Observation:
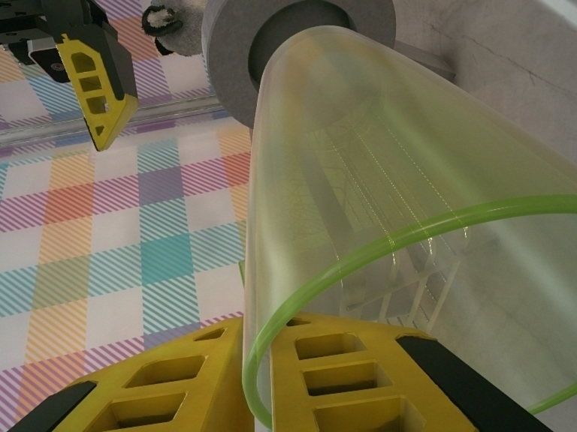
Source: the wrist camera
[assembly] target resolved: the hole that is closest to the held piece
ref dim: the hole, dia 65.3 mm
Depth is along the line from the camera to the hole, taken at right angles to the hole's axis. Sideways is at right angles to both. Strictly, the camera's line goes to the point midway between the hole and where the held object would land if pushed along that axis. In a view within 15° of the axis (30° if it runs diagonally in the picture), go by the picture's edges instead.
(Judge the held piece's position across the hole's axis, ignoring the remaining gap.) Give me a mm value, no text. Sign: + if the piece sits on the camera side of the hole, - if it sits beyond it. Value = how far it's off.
13.1

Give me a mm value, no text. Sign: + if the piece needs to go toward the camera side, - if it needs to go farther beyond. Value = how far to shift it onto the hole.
-13.1

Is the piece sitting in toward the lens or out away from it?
in

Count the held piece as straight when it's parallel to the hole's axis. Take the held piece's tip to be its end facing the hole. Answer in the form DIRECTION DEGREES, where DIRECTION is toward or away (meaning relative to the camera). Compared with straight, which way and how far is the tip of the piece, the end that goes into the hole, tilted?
away 14

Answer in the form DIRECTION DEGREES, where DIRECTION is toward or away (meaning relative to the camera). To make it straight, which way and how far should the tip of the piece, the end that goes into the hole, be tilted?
toward 14

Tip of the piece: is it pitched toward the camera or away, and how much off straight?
Away, 14°
